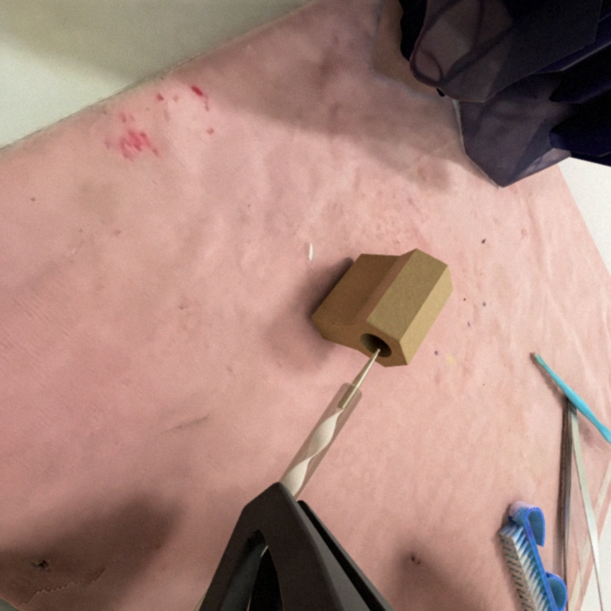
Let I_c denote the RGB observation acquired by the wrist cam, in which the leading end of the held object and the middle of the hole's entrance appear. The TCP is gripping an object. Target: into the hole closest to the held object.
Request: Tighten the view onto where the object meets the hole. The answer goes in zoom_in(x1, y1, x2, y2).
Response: zoom_in(310, 310, 440, 440)
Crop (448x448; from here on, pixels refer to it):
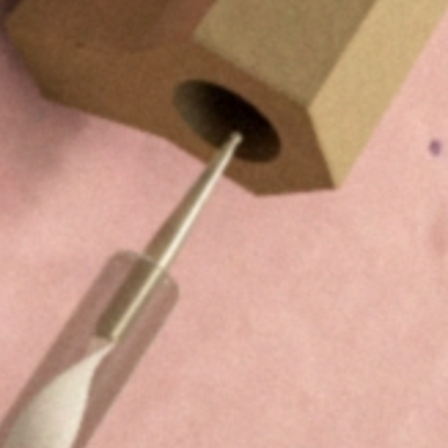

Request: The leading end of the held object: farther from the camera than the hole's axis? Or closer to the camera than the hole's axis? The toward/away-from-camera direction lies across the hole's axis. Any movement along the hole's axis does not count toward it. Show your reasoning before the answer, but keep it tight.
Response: Leading end at [238, 133], hole at [226, 122]
Gap along the axis ≈ 4.9 mm
Pushed straight in, it lands at [262, 96]
Its miss has a component of 40.7 px closer to the camera
Scale that way ≈ 4.6 px/mm
Offset = 40.7 / 4.6 = 8.8 mm
Final answer: Closer

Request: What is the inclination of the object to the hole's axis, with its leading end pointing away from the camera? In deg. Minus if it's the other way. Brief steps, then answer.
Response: If it were straight, the object would be seen about 62° from end-on
It's seen about 68° from end-on
Its rear end leans 68 - 62 = 6° farther from the camera, so its leading end points closer to the camera
Final answer: -6

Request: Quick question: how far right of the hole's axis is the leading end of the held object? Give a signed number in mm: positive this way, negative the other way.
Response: 1.6
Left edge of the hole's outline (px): [174, 88]
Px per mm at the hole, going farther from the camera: 4.4
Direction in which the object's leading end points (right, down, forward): [0.57, -0.74, 0.36]
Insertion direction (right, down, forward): [0.56, -0.70, 0.45]
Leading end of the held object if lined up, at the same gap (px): [203, 156]
